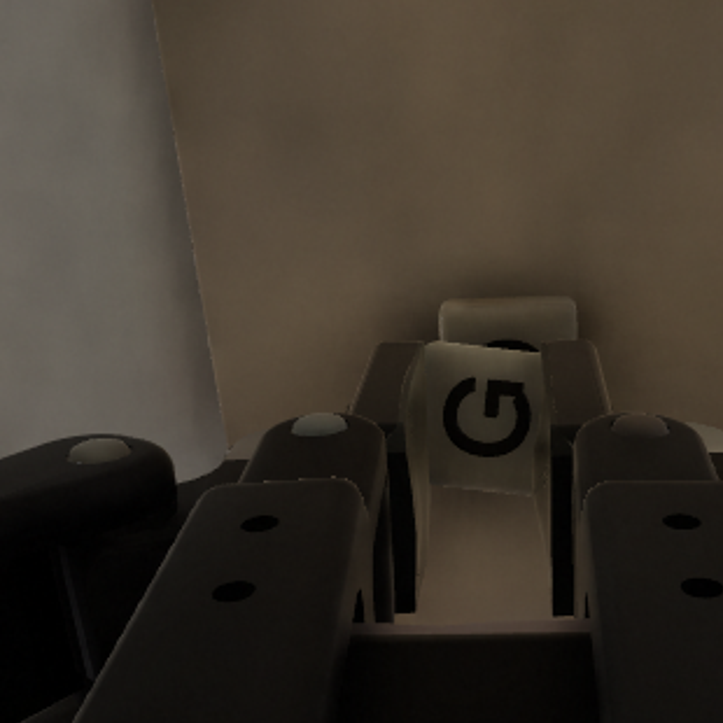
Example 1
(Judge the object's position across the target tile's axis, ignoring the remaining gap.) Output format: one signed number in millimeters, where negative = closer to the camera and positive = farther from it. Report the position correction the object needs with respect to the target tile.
-4.7
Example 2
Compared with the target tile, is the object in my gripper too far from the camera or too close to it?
It's too far from the camera.
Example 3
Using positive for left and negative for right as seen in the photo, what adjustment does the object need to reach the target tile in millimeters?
-2.6 mm
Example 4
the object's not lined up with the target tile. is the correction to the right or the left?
to the right
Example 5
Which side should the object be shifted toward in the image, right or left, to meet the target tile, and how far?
Right, 2.6 mm
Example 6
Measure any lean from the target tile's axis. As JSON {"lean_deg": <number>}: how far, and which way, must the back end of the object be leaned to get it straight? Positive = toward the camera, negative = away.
{"lean_deg": -18.8}
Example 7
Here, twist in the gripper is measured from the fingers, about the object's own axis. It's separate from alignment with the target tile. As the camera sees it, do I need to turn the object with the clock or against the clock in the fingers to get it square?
against
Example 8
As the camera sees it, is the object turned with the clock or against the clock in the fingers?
with
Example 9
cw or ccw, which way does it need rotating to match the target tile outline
ccw
